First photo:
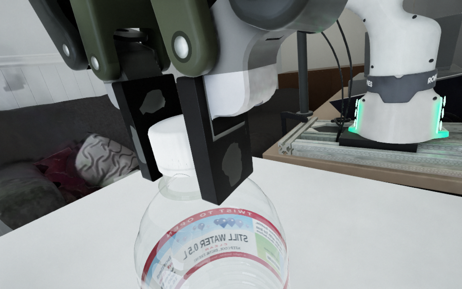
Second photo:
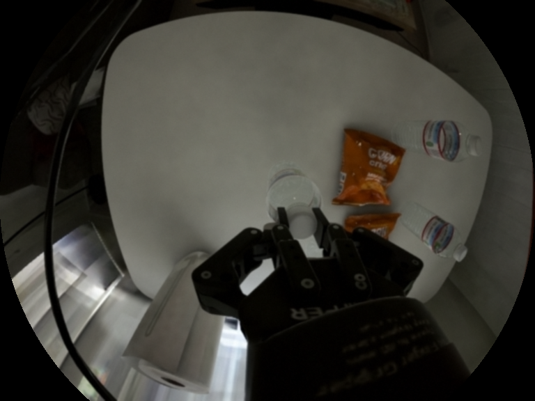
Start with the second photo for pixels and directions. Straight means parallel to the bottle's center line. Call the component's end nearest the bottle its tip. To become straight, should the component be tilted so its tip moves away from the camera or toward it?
It should be tilted so its tip moves away from the camera.
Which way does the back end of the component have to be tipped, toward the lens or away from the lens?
Toward the lens
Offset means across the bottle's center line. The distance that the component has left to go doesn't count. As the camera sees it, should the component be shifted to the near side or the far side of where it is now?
the far side
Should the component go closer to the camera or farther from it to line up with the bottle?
Farther
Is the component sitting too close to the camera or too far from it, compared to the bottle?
Too close
